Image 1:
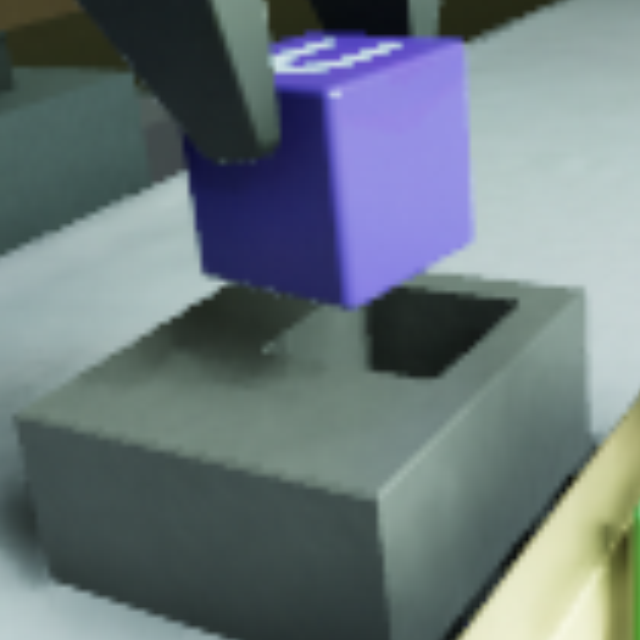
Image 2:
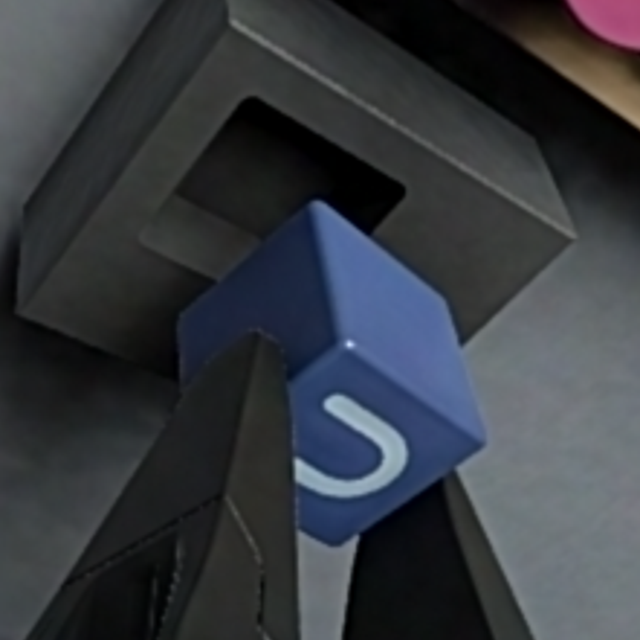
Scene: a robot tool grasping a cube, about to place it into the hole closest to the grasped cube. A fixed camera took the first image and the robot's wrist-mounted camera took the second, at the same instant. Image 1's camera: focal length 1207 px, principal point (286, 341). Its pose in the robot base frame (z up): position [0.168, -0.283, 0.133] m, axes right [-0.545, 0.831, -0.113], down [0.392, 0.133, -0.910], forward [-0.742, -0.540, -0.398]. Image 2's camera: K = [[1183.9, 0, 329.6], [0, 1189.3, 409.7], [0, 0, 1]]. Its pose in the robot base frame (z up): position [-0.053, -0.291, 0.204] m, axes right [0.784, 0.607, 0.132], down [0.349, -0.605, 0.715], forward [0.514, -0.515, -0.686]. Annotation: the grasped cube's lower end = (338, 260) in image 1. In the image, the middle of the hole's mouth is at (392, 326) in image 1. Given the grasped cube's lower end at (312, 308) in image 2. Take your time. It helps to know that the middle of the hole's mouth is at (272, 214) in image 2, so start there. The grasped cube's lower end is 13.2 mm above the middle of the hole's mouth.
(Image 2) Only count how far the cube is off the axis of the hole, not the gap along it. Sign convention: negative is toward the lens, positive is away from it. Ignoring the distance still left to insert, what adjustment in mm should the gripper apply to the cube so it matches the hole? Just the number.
-8.0

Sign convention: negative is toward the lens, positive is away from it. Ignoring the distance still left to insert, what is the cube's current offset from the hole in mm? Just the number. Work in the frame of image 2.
8.0

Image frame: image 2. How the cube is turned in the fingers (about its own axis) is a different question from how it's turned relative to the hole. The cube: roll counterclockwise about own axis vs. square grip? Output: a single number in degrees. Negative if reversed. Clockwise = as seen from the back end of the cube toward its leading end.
-1.2

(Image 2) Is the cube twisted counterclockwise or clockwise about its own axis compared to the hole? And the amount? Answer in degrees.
Clockwise, 9.1°

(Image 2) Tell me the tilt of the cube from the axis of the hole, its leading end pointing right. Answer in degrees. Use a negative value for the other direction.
-0.3

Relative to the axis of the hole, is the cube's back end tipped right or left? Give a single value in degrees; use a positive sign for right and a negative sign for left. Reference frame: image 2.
0.3

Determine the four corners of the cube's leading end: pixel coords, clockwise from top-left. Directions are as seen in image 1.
(196, 277), (327, 216), (480, 243), (351, 314)

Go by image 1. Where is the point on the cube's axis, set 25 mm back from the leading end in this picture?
(321, 89)

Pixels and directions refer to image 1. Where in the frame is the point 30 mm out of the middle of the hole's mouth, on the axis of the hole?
(375, 133)

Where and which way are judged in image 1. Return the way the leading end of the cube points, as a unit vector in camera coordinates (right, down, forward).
[0.11, 0.91, 0.40]

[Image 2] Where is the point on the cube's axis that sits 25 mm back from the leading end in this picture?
(336, 433)

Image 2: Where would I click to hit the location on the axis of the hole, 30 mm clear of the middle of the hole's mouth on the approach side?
(295, 352)

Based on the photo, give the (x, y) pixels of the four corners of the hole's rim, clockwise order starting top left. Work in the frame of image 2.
(247, 91), (411, 189), (293, 318), (134, 240)

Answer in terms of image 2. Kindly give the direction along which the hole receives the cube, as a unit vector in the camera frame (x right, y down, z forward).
[-0.13, -0.72, 0.69]

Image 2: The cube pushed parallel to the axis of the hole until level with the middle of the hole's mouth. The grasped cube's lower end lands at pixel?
(301, 252)

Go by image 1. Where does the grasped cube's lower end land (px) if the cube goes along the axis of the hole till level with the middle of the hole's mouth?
(346, 343)

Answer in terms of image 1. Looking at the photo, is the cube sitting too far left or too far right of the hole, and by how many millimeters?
Too far left, 7.1 mm

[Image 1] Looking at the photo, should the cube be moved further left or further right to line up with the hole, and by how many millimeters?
Further right, 7.1 mm
